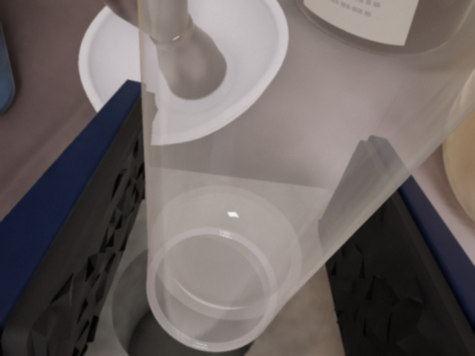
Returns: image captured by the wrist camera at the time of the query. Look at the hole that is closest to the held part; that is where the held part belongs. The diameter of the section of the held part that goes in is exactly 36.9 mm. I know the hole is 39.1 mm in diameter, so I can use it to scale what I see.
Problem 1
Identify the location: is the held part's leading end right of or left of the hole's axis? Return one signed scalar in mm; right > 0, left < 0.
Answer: 6

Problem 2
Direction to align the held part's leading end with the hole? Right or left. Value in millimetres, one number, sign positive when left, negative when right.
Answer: 6

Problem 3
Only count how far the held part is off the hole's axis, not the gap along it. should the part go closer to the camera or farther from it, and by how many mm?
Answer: closer to the camera, 2 mm

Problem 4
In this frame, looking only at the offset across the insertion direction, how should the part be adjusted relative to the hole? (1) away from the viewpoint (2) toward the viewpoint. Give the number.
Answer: 2

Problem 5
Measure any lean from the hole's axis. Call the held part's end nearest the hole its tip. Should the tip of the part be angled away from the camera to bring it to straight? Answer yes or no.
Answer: no

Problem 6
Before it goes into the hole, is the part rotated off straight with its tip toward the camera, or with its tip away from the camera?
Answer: It's rotated with its tip away from the camera.

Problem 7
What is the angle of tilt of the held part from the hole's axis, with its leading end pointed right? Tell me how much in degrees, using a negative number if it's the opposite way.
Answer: -7

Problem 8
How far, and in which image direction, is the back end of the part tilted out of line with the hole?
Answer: 7° to the right
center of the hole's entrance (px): (190, 297)
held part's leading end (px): (213, 284)
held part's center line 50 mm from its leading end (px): (265, 146)
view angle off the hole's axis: 27°
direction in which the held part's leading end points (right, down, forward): [-0.22, 0.66, 0.72]
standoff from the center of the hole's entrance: 3 mm
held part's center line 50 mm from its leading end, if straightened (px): (229, 134)
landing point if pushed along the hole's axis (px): (212, 290)
